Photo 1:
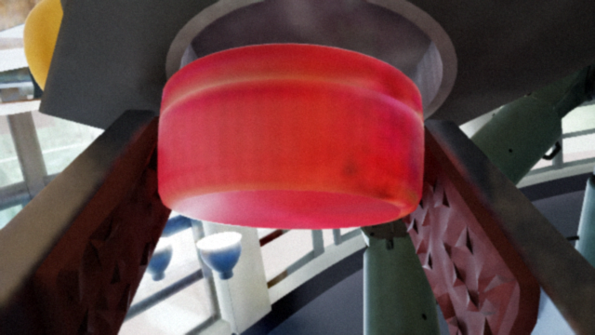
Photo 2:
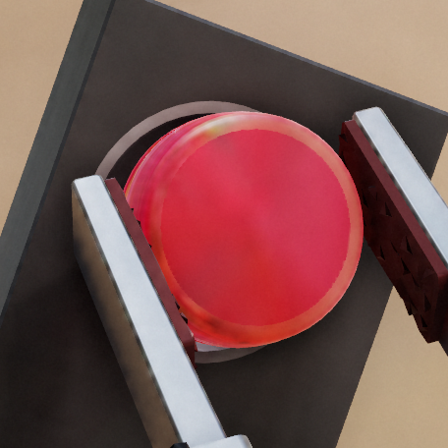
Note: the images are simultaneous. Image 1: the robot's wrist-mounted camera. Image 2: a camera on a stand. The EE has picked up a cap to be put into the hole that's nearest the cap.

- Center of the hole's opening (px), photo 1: (310, 92)
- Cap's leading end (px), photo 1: (292, 110)
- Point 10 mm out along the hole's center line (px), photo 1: (310, 145)
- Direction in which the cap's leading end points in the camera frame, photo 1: [0.02, -0.96, 0.27]
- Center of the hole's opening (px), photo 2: (208, 232)
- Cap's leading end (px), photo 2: (229, 230)
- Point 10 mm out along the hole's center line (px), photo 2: (224, 238)
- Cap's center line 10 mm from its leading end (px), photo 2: (244, 228)
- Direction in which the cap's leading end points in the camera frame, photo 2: [-0.21, 0.02, 0.98]
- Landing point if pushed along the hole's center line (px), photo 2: (223, 228)
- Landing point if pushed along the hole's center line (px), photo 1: (292, 92)
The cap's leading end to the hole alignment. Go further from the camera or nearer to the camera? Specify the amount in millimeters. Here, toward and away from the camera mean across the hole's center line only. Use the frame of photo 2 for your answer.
2.4 mm nearer
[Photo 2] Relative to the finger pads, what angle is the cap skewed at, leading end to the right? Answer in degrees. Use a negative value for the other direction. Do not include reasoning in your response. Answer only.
0
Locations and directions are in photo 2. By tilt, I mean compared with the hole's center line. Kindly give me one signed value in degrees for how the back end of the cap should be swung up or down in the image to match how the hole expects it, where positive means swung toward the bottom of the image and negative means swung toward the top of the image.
+7°
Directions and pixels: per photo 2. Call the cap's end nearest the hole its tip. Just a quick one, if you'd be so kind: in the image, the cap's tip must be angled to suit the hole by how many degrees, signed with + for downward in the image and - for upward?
-7°
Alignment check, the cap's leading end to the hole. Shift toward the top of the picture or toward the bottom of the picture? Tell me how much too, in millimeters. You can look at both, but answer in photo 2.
1.6 mm down
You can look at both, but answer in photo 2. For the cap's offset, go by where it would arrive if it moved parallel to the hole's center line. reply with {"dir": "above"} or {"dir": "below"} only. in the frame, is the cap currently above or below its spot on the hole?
{"dir": "above"}
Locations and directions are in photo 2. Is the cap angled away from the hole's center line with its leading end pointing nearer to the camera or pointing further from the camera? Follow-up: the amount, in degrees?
4° further
